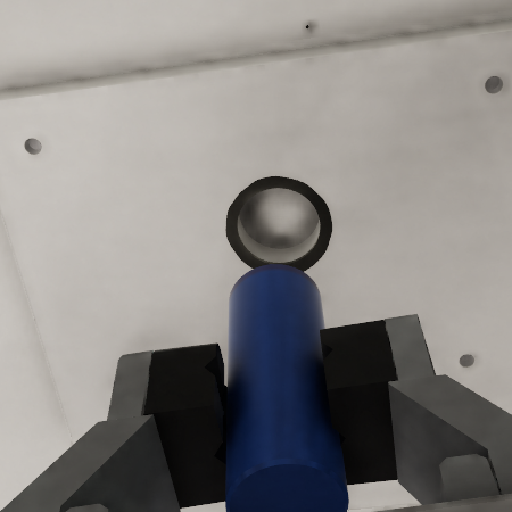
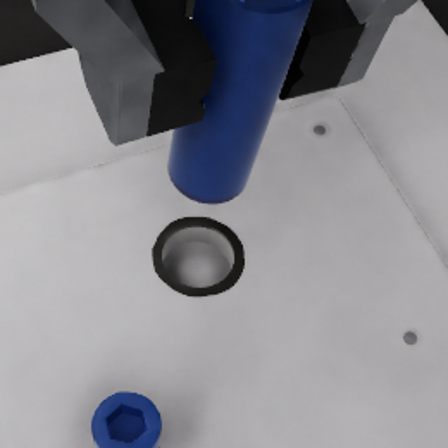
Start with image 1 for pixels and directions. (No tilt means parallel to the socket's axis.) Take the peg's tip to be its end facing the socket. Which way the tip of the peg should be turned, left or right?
It should be turned to the right.
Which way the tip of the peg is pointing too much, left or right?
It points too much to the left.
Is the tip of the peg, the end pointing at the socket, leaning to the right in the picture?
No
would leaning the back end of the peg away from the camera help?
no
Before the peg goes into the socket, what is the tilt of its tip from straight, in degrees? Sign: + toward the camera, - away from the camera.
+4°
